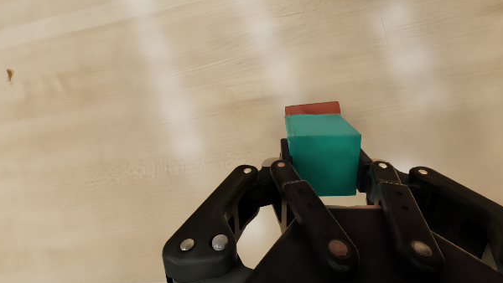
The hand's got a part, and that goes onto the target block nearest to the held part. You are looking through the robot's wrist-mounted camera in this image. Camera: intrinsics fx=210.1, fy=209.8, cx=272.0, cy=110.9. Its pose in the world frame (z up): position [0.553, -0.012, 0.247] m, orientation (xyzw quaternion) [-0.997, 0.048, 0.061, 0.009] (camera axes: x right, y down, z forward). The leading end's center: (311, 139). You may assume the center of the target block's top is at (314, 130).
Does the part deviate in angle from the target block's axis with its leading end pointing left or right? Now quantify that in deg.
Left, 6°
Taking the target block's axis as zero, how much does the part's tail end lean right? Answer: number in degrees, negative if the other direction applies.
6
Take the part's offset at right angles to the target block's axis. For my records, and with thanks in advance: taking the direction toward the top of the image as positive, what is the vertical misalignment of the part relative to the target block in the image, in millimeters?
-6 mm
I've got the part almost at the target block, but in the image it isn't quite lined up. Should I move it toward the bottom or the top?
top
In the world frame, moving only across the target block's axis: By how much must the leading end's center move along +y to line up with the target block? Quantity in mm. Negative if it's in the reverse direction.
6
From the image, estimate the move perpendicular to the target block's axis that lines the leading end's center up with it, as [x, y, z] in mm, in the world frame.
[3.7, 6.2, 0.0]
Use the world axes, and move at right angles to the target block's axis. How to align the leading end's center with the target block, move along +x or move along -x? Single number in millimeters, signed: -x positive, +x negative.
-4
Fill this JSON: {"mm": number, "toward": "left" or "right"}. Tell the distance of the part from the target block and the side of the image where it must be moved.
{"mm": 3, "toward": "right"}
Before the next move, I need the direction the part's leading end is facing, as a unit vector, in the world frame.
[-0.08, 0.28, -0.96]
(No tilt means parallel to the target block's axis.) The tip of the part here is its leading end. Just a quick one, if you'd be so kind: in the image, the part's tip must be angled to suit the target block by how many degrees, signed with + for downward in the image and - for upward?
+16°
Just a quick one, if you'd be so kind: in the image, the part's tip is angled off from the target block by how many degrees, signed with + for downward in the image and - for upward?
-16°
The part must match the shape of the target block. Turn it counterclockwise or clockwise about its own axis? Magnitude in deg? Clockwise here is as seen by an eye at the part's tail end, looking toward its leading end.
Counterclockwise, 5°
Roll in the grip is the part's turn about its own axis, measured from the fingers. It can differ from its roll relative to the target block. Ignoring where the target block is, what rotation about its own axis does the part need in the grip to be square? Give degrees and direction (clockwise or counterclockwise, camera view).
2° clockwise
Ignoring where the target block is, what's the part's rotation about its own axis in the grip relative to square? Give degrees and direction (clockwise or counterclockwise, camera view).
2° counterclockwise
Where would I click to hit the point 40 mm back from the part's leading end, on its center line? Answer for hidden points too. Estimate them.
(322, 163)
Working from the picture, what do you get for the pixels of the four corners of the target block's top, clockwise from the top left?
(284, 105), (339, 100), (345, 156), (289, 159)
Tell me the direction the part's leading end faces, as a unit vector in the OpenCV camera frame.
[0.01, -0.26, 0.96]
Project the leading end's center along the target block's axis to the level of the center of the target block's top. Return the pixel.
(310, 137)
